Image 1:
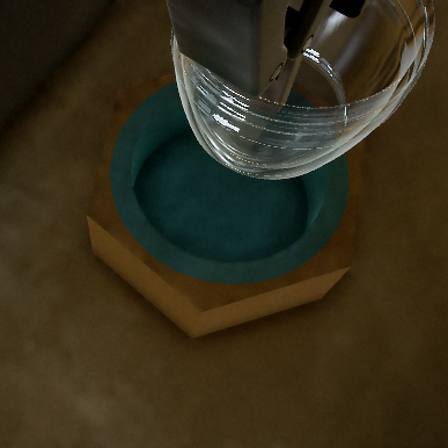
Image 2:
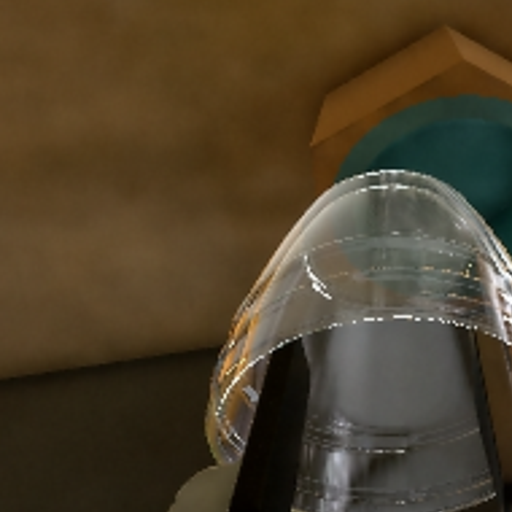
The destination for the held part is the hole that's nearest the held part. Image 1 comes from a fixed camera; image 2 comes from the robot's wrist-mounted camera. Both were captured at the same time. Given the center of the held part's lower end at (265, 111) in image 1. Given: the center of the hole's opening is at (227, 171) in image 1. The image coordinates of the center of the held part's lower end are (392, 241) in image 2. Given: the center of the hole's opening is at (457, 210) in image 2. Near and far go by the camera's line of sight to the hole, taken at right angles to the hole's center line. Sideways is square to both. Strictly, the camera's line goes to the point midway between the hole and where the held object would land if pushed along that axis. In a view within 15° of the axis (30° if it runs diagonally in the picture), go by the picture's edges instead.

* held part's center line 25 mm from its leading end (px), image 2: (391, 296)
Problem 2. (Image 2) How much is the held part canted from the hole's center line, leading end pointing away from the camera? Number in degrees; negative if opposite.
1
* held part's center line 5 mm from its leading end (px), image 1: (268, 105)
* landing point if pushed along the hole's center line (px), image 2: (391, 219)
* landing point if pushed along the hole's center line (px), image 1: (260, 126)
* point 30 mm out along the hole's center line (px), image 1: (237, 136)
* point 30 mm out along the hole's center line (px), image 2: (471, 267)
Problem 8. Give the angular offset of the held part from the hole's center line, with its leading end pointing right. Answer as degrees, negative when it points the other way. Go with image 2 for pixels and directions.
2
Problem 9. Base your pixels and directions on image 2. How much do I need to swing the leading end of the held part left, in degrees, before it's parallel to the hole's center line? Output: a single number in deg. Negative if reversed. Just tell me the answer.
2
